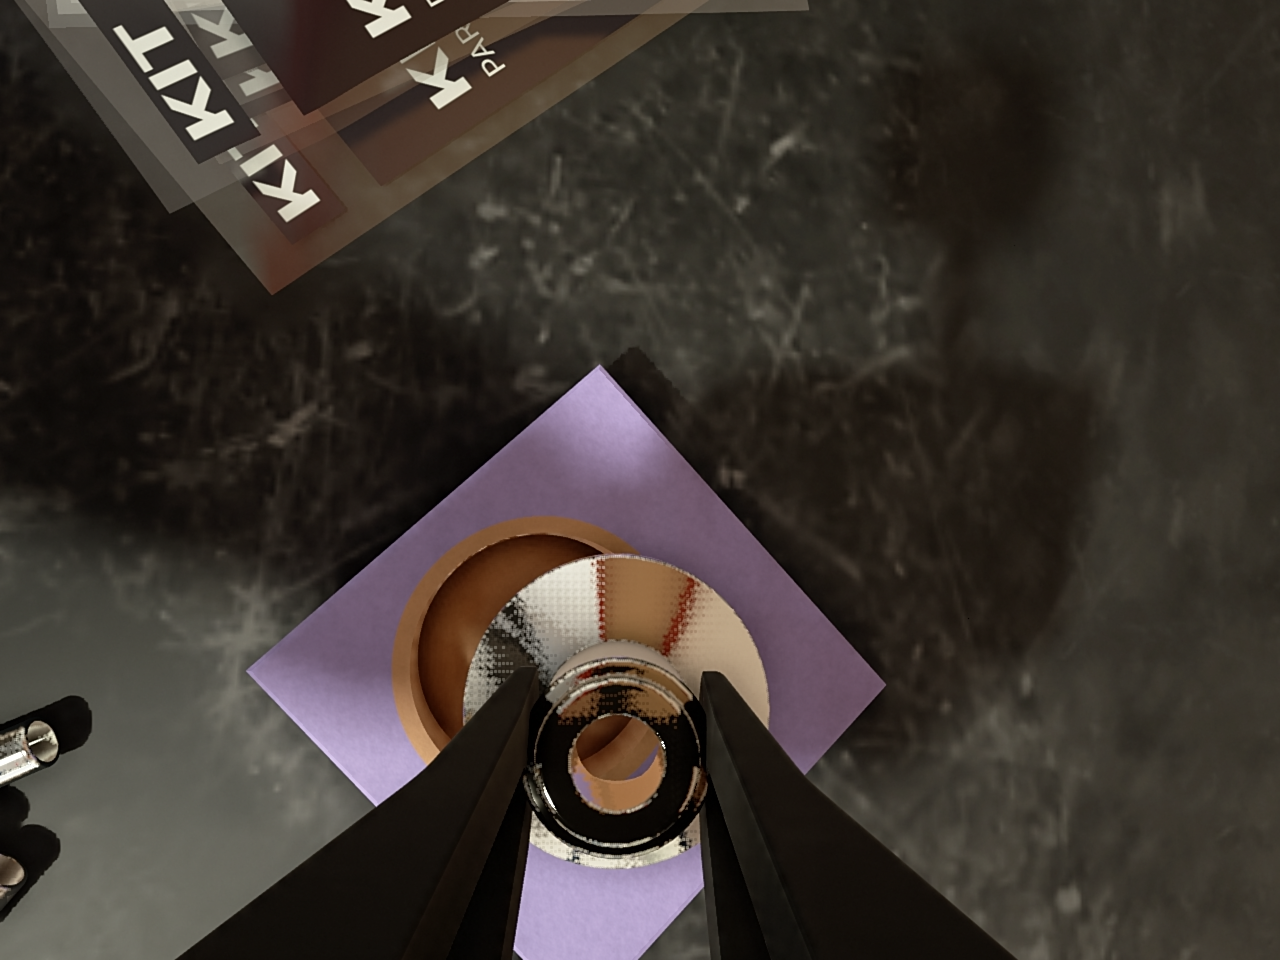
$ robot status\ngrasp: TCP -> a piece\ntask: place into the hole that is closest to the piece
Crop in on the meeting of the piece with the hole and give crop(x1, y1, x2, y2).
crop(380, 370, 970, 960)
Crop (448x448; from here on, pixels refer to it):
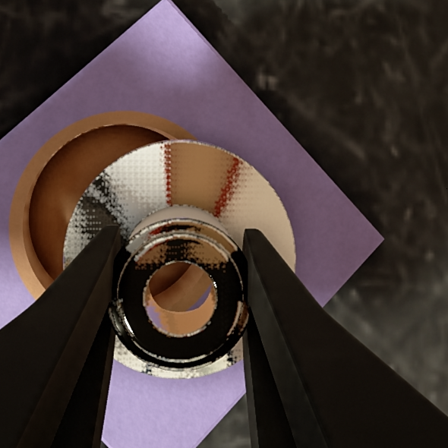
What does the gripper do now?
Swing the piece's tail end 9° right, pivoting on its leading end. Move the piece 12.7 mm left and 4.3 mm toward the top of the picture. Then slide it straight in.
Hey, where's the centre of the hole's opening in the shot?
(124,221)
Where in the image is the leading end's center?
(180,250)
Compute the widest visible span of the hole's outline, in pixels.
202 px
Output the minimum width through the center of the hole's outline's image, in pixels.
193 px
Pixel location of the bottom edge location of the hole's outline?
(122,322)
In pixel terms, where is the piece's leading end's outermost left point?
(68,251)
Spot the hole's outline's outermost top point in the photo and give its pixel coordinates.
(125,123)
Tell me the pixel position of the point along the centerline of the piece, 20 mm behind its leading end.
(179,269)
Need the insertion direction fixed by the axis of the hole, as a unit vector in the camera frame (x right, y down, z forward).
[-0.19, 0.09, 0.98]
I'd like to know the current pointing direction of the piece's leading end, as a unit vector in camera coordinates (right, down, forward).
[-0.03, 0.10, 0.99]
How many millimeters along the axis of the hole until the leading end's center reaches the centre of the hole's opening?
Hard to tell when looking along the axis: roughly 22 to 40 mm. A side view would settle it.
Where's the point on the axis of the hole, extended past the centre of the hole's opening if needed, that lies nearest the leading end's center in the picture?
(130,235)
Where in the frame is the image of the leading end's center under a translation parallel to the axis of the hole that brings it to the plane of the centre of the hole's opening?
(166,234)
